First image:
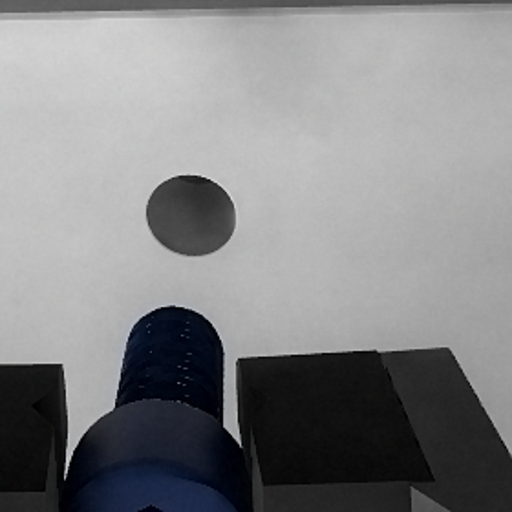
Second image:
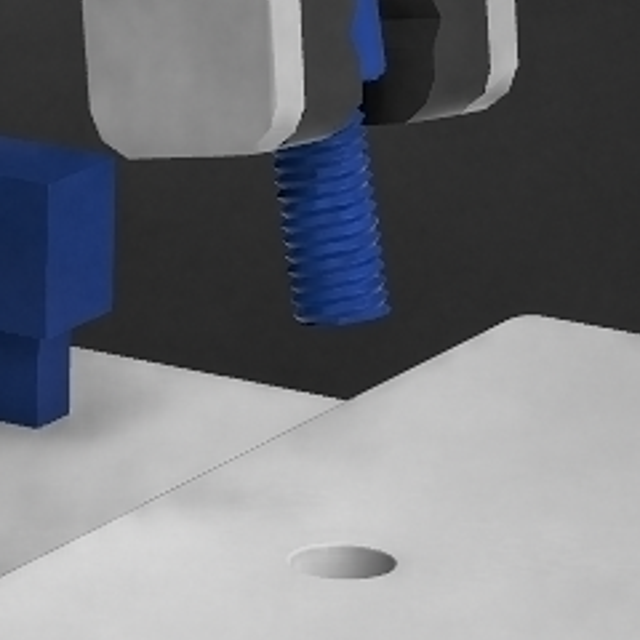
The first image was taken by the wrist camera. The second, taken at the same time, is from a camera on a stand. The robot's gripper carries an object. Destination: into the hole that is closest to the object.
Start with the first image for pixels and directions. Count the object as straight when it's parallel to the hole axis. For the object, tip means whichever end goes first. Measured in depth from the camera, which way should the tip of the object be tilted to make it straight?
Toward the camera
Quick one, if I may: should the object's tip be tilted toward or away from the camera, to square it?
Toward
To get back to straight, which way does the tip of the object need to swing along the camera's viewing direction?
Toward the camera
